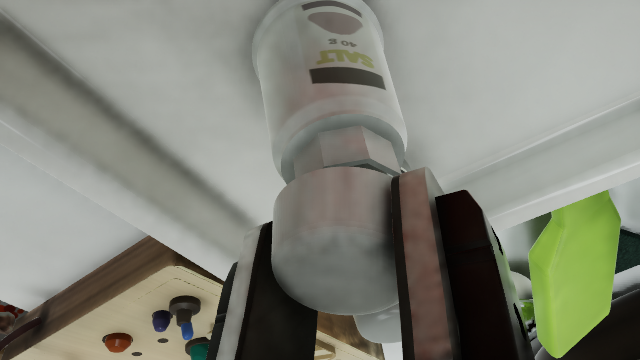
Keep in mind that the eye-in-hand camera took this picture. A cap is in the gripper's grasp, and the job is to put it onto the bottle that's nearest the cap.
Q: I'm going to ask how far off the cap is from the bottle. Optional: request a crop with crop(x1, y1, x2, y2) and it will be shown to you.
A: crop(170, 80, 440, 350)
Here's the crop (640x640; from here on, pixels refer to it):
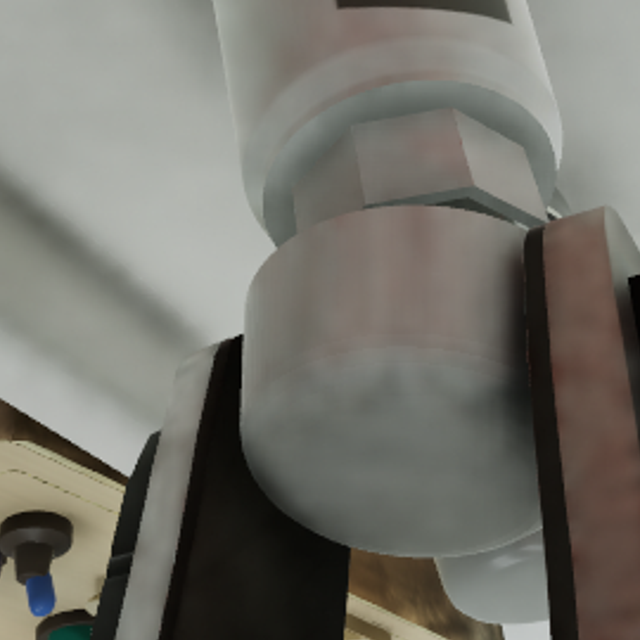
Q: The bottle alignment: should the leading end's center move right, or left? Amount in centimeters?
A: 0.20 cm right
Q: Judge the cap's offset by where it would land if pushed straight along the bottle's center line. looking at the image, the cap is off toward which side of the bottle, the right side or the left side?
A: the left side
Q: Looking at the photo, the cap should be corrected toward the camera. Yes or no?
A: No
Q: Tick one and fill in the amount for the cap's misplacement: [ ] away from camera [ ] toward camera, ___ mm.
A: Toward camera, 4.7 mm
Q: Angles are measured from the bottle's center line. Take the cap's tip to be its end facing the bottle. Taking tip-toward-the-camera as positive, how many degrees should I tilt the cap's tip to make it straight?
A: 4 degrees
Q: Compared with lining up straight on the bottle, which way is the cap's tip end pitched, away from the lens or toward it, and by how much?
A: Away from the lens, 4°
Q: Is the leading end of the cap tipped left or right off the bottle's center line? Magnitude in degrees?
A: 11° right
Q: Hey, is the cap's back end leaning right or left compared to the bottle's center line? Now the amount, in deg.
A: 11° left
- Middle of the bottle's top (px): [429, 279]
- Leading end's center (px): [419, 333]
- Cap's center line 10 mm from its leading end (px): [415, 425]
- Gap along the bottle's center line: 0.98 cm
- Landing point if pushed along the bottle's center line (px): [403, 254]
